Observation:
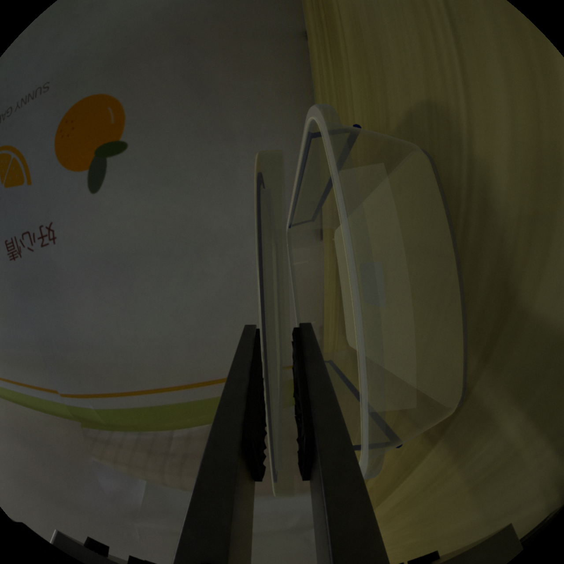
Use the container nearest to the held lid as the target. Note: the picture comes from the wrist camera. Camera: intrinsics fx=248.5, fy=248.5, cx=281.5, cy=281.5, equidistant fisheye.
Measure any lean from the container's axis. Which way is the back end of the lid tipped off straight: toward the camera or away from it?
The back end is tipped away from the camera.
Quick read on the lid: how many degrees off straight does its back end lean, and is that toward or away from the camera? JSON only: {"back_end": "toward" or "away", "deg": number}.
{"back_end": "away", "deg": 2}
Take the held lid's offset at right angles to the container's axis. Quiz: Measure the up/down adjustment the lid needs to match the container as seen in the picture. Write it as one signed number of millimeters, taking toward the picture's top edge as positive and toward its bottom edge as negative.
+15.1 mm
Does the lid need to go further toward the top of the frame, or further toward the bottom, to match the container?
Further toward the top
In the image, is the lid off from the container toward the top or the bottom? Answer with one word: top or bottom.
bottom
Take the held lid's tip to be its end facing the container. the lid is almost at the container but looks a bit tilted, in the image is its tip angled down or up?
its tip is angled down.
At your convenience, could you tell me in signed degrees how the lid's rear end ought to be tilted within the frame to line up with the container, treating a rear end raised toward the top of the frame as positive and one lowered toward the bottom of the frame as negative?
-5°
